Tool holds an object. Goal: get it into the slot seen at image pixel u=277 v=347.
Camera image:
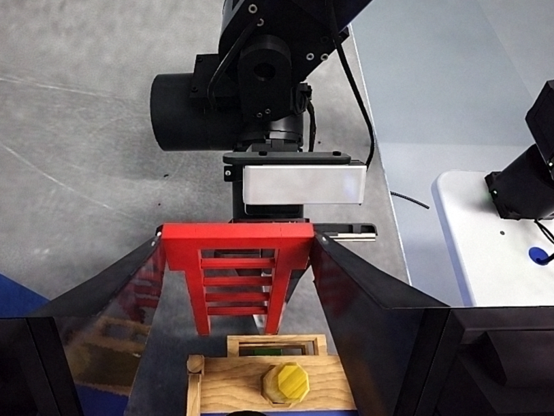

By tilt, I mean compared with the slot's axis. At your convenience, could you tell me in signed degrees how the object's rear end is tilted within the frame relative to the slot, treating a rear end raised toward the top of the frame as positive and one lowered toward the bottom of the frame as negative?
+12°
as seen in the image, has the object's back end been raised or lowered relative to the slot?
it's been raised.
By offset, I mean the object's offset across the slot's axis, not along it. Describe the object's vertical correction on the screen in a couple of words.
Move it down
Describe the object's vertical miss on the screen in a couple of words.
Too far up
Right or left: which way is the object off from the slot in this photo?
It's off to the left.
